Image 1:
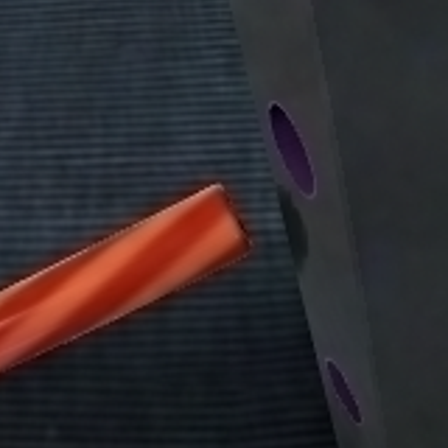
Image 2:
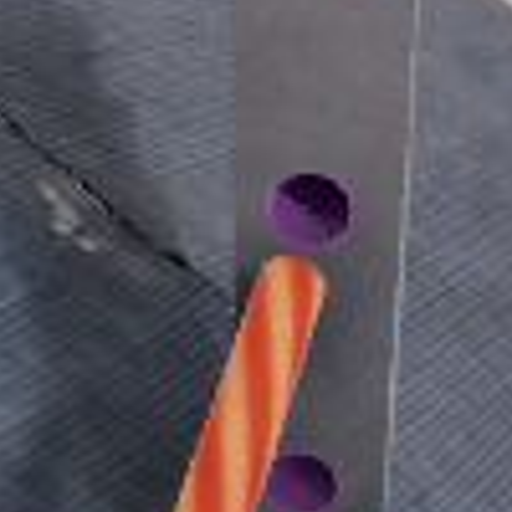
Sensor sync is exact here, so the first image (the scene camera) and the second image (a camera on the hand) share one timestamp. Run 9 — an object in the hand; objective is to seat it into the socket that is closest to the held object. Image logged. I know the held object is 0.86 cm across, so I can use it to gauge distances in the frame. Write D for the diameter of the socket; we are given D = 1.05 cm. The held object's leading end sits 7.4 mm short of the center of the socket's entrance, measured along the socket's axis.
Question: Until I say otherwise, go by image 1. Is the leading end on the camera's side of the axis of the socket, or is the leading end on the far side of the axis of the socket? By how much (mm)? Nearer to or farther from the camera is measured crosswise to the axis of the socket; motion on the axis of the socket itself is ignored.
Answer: 5.1 mm to the far side
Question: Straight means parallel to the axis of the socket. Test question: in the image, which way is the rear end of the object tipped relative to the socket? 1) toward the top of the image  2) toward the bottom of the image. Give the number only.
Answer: 2
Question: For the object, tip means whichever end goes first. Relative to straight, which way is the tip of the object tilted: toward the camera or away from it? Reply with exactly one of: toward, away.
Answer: toward
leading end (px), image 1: (236, 216)
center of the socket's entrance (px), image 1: (291, 150)
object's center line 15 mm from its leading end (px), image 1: (118, 275)
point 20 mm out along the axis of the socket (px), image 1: (116, 222)
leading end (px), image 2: (292, 281)
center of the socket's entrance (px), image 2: (310, 209)
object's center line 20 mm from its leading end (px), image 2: (257, 386)
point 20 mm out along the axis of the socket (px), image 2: (296, 286)
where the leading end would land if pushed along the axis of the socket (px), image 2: (297, 253)
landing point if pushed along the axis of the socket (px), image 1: (296, 190)
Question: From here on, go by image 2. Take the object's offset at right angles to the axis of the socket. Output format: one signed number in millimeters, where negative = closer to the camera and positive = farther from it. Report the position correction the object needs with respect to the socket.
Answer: -6.7
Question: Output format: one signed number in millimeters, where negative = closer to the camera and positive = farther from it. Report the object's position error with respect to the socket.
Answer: 6.7
